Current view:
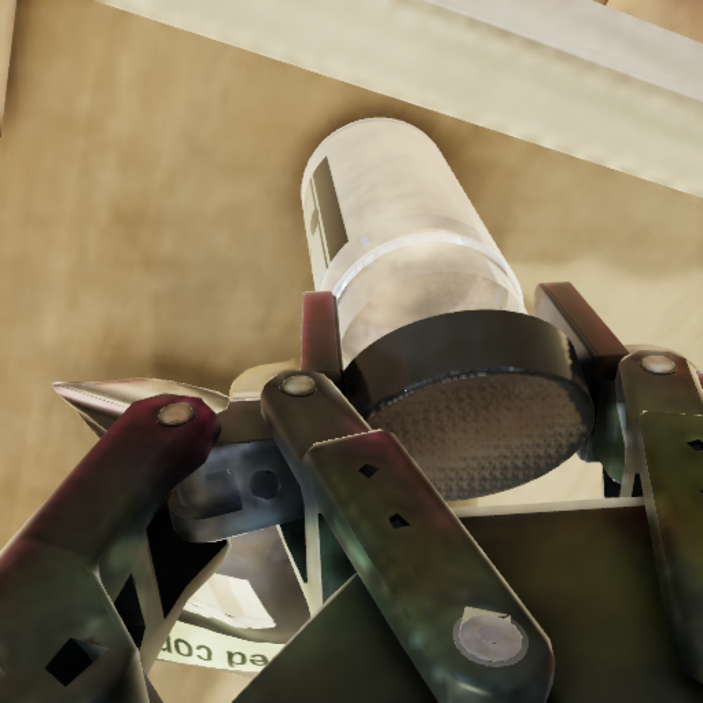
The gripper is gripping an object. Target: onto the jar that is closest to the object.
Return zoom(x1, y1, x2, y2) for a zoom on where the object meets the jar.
zoom(250, 190, 670, 610)
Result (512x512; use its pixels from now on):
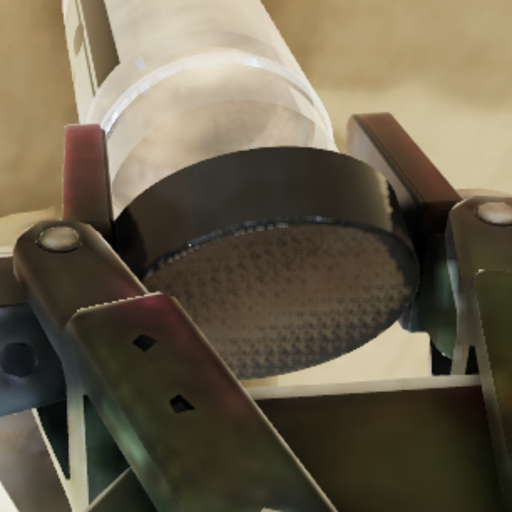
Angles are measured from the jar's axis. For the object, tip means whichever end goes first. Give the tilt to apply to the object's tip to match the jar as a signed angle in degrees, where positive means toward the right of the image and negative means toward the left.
-6°
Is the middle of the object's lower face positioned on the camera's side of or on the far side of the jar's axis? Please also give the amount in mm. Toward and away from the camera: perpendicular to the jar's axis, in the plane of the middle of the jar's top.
camera's side, 0.5 mm
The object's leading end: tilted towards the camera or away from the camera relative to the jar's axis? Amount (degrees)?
towards, 19 deg
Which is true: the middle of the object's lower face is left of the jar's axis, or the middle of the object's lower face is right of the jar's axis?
right
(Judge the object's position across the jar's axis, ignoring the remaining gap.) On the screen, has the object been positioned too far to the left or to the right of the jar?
It has been positioned too far to the right.
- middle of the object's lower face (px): (250, 240)
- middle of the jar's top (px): (227, 209)
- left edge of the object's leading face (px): (110, 275)
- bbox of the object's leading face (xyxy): [104, 144, 397, 315]
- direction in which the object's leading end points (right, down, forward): [-0.10, -0.79, 0.60]
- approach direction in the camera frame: [-0.10, -0.55, 0.83]
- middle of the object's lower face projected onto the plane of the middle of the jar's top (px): (236, 203)
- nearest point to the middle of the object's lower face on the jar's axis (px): (240, 246)
